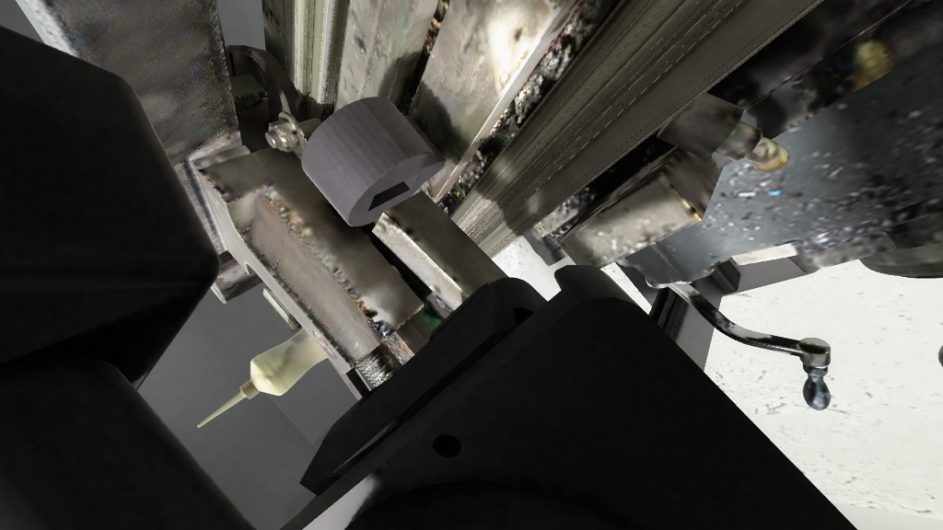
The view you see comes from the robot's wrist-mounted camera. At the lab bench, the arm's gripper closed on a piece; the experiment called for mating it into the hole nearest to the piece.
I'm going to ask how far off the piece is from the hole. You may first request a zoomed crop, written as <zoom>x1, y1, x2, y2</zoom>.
<zoom>270, 90, 510, 330</zoom>
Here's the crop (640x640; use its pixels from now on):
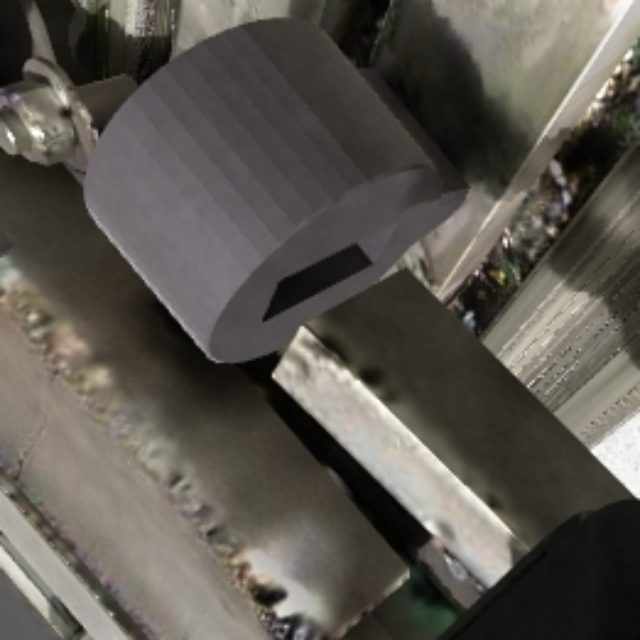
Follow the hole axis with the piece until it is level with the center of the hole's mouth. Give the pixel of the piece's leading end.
(287, 252)
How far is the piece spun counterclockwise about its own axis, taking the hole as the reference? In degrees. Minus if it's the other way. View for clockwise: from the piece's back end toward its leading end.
-13
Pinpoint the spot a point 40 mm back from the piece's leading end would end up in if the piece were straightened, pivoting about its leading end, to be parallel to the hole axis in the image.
(481, 488)
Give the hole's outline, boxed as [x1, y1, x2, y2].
[260, 221, 399, 323]
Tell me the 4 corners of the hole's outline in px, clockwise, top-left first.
(279, 280), (399, 221), (374, 263), (260, 323)
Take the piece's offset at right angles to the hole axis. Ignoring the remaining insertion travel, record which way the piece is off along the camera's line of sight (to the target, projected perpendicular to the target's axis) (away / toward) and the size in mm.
Toward, 25 mm
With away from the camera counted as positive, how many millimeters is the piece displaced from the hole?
-25 mm
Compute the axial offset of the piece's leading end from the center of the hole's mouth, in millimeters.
15 mm
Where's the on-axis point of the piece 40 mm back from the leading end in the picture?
(498, 473)
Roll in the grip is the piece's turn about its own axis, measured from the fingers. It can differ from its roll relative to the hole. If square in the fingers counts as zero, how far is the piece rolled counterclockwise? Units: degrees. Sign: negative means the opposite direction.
25
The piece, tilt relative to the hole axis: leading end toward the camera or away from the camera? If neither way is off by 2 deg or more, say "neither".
neither
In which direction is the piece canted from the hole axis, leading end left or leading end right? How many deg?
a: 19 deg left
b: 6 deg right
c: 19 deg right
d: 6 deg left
d
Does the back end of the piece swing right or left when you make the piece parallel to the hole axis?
left
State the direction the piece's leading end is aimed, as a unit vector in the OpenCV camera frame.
[-0.71, -0.70, -0.04]
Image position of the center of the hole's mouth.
(331, 271)
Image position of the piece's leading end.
(341, 318)
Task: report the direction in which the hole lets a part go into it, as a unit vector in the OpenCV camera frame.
[-0.64, -0.77, -0.03]
